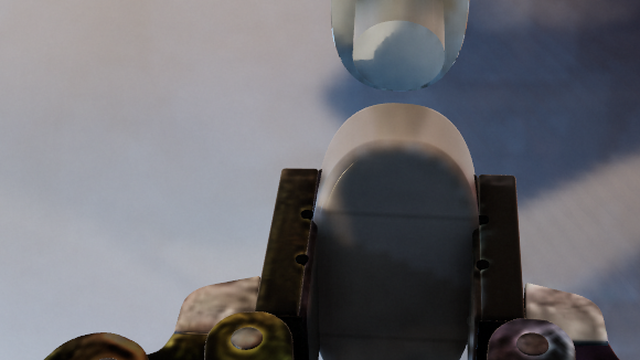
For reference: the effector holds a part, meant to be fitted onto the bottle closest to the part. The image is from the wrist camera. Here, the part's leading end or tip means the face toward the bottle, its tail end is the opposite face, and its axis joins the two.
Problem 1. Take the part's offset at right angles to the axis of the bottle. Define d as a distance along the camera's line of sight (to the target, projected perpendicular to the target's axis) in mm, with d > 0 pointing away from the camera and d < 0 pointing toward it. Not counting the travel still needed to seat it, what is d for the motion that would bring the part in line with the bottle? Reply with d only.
-3.5
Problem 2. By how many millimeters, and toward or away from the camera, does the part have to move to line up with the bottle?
3.5 mm toward the camera.
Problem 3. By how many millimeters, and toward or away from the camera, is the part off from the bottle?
3.5 mm away from the camera.
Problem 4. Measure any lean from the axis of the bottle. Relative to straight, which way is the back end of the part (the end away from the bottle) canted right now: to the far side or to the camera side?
Camera side
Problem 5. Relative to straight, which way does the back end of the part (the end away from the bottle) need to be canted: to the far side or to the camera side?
Far side
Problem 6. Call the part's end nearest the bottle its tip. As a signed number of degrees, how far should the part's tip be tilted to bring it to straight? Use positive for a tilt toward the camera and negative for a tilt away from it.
+27°
